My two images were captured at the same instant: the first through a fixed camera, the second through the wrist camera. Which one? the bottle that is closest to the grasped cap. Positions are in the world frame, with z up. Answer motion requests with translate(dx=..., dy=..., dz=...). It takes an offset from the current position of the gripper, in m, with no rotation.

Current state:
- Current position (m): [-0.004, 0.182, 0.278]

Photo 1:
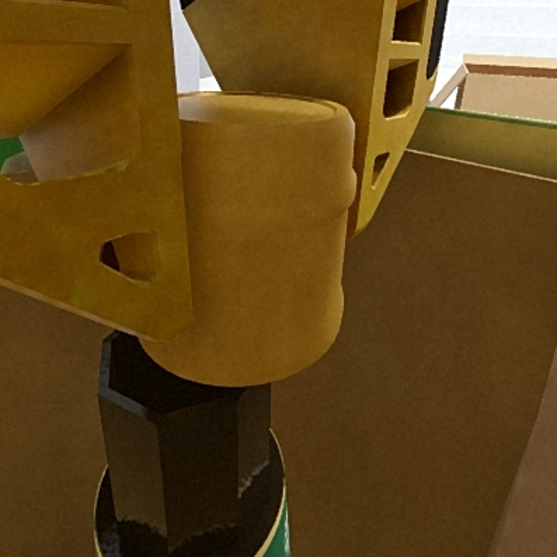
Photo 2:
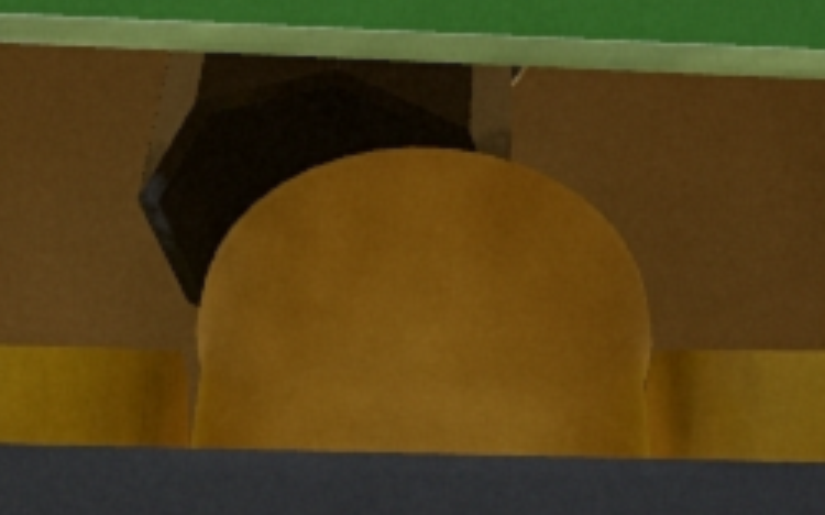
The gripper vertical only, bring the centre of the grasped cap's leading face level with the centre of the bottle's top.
translate(dx=0.000, dy=0.000, dz=-0.006)
